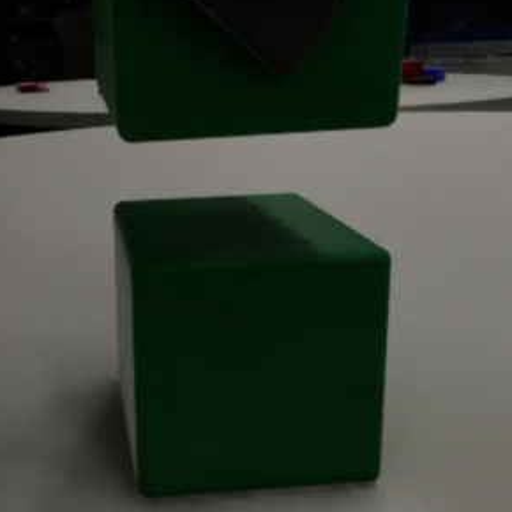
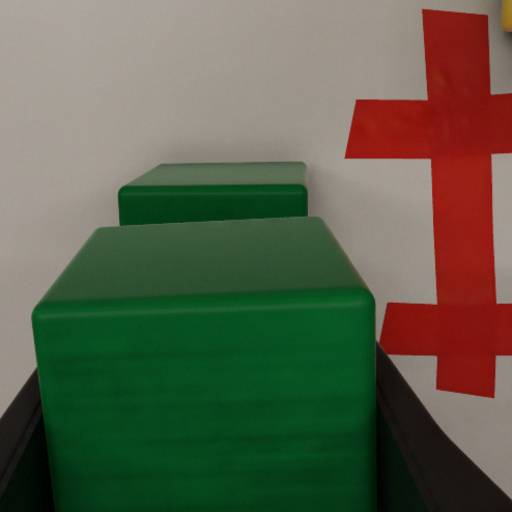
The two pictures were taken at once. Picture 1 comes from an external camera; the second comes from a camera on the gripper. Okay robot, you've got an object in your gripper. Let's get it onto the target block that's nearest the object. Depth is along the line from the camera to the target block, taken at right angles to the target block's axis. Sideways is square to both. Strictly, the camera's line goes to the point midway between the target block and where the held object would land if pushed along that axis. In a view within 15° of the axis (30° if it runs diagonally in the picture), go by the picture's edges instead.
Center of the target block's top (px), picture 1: (230, 220)
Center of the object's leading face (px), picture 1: (223, 106)
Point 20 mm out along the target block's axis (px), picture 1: (230, 131)
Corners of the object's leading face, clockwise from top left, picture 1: (97, 89), (293, 78), (399, 129), (119, 147)
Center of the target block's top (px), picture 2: (211, 280)
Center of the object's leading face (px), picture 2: (214, 327)
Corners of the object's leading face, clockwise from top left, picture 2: (93, 226), (323, 214), (328, 423), (113, 431)
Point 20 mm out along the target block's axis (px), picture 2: (198, 306)
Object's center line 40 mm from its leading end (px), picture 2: (211, 421)
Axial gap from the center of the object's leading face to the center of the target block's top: 0.0260 m
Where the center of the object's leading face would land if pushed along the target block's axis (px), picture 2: (228, 290)
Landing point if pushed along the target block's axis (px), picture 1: (224, 226)
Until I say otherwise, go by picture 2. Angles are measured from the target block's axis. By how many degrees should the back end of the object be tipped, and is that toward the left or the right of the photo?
7°, toward the left.
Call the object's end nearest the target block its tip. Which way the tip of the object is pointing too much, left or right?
It points too much to the left.
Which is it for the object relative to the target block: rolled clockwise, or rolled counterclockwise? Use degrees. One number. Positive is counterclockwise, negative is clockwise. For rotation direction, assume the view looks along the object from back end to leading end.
1
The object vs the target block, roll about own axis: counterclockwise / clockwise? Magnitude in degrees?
Counterclockwise, 1 deg
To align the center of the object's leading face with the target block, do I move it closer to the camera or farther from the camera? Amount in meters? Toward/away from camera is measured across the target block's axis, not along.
Closer, 0.0005 m
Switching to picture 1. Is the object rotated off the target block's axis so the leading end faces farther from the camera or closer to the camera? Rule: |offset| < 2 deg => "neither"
Farther
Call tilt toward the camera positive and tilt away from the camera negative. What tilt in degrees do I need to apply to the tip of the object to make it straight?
+8°
